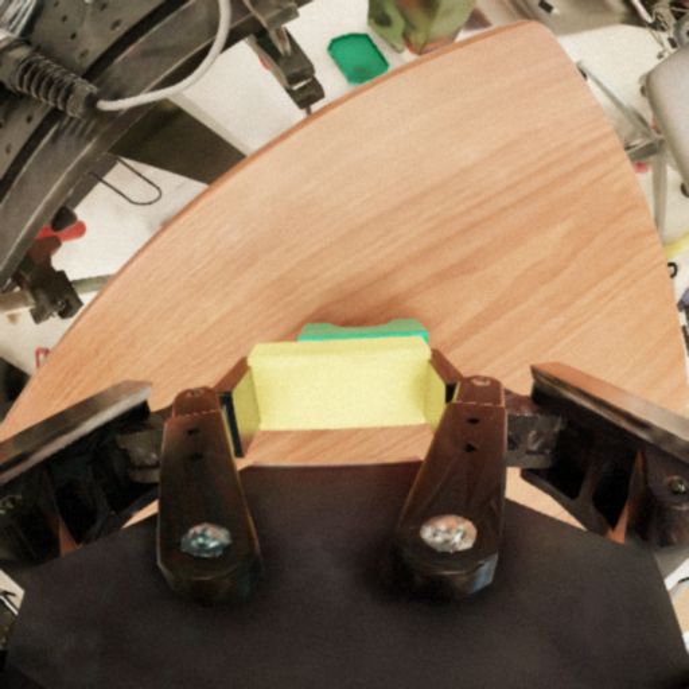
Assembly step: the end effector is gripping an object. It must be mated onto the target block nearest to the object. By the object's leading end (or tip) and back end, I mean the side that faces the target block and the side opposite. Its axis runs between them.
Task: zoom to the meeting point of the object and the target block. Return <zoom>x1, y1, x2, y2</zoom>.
<zoom>160, 150, 510, 500</zoom>
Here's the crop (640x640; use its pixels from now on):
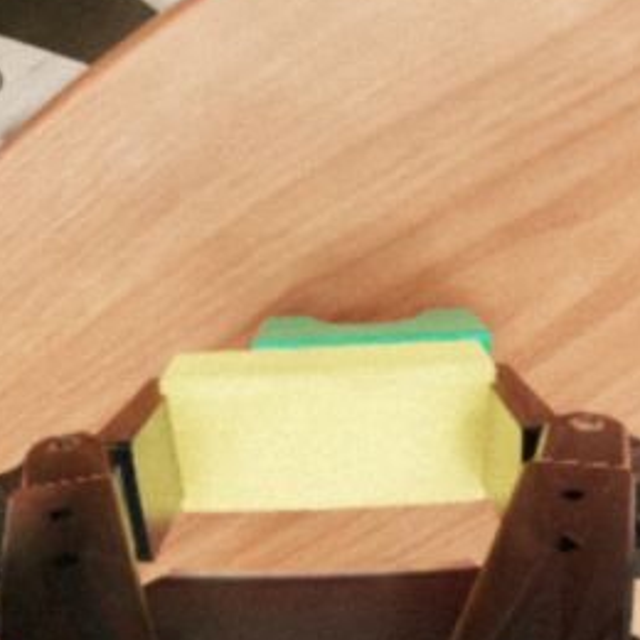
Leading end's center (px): [329, 410]
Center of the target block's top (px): [373, 392]
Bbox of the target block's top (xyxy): [248, 330, 492, 449]
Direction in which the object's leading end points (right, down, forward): [0.00, -0.37, 0.93]
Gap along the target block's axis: 33 mm
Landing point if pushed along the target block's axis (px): [332, 363]
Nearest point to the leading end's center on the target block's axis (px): [380, 444]
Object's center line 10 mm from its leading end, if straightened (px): [328, 429]

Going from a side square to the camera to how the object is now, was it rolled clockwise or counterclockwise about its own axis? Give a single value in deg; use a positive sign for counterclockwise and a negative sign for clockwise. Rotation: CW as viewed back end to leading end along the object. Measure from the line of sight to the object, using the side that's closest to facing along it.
3.7

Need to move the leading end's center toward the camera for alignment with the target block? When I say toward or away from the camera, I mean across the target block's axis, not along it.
No

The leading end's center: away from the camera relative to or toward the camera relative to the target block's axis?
Toward

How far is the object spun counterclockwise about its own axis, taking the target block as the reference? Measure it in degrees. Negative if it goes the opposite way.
-0.5
